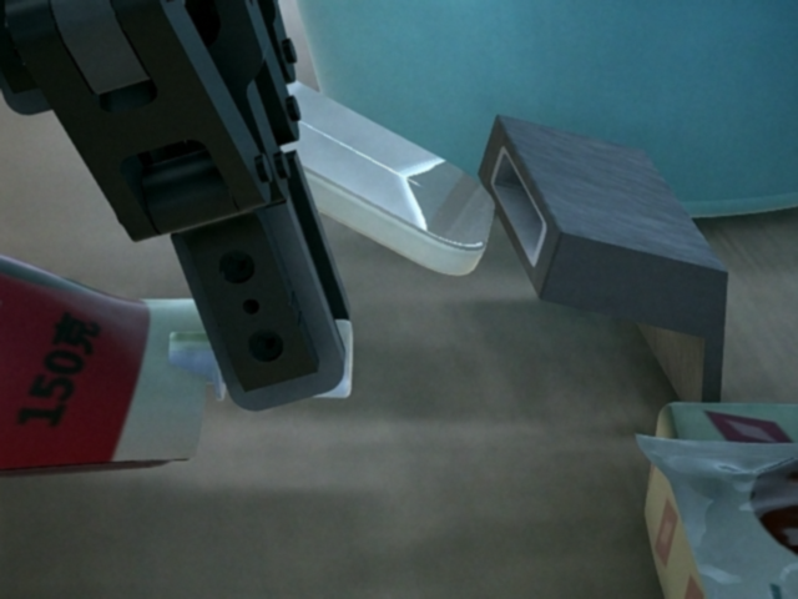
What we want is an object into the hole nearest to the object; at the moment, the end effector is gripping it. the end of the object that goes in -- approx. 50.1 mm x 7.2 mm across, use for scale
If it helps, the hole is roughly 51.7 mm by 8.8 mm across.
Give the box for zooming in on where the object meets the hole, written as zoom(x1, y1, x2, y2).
zoom(190, 80, 580, 470)
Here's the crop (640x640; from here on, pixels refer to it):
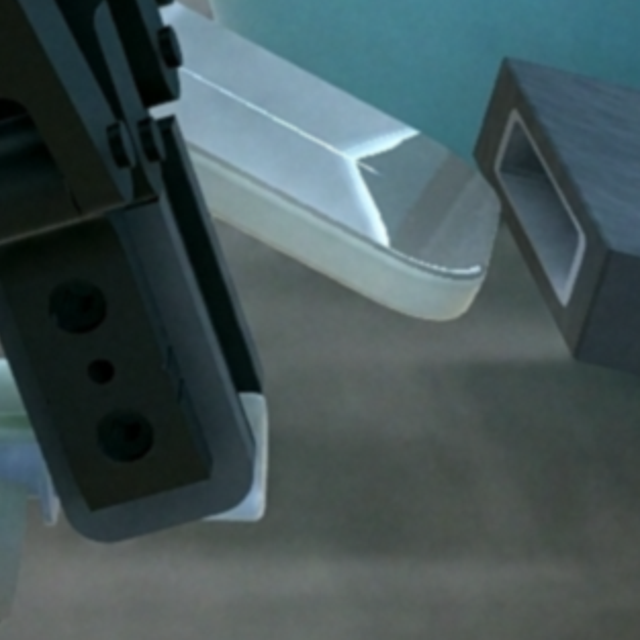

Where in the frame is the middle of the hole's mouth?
(538, 203)

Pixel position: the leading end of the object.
(485, 258)

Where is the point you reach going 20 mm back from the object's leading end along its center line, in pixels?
(355, 189)

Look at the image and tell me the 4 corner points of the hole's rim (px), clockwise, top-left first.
(516, 115), (581, 236), (561, 297), (498, 172)

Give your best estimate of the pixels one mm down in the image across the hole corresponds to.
7.3

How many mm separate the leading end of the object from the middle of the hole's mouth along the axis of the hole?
8 mm

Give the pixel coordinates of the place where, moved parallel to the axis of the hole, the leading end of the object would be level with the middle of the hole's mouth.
(537, 271)

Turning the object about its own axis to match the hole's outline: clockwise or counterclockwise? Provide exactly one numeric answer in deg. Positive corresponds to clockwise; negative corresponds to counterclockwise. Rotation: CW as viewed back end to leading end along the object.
-5

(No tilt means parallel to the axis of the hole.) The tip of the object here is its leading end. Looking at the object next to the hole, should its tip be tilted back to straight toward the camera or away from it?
Its tip should be tilted back away from the camera.

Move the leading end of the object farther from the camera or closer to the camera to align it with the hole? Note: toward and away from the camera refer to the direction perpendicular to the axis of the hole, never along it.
farther

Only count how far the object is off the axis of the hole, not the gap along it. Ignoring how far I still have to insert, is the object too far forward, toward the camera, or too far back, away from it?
It's too far forward.

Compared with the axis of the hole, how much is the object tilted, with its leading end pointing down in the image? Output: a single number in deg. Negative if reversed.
+15

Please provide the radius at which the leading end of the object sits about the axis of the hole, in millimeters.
12
